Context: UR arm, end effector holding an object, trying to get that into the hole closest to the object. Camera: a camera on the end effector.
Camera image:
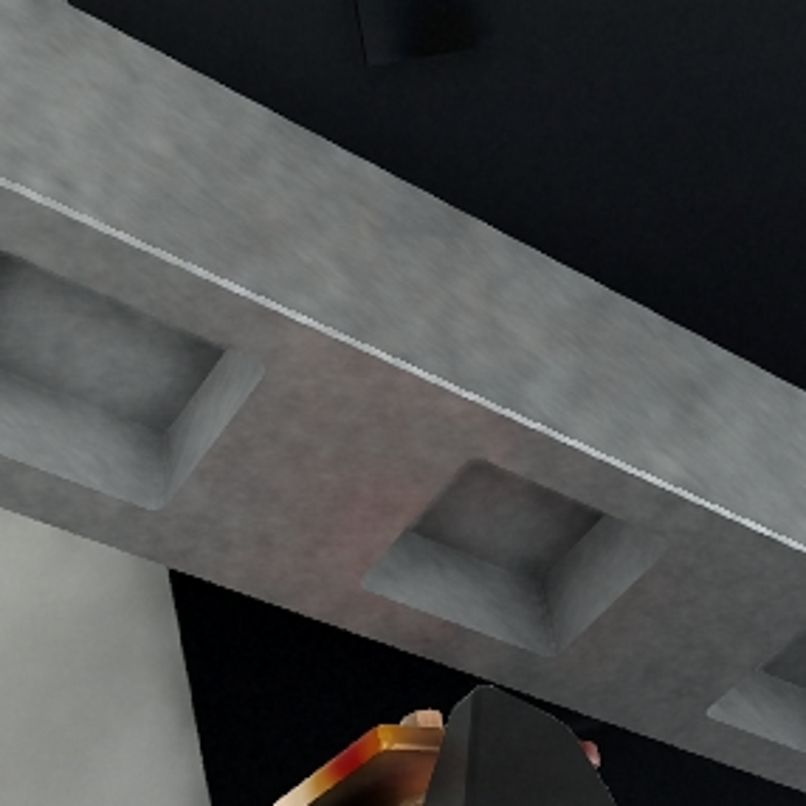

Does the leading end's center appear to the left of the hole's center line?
Yes

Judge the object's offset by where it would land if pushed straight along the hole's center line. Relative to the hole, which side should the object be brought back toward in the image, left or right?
Right

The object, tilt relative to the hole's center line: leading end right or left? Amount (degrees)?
4° left

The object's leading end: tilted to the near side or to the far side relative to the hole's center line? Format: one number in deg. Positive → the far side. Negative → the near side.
-15

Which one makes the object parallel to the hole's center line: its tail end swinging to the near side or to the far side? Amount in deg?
15° to the near side

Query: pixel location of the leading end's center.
(421, 718)

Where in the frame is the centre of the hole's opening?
(515, 564)

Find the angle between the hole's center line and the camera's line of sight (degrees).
48

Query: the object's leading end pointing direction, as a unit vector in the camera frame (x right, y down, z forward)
[-0.20, -0.79, 0.57]

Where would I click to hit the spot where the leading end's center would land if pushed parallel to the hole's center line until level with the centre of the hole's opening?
(406, 581)
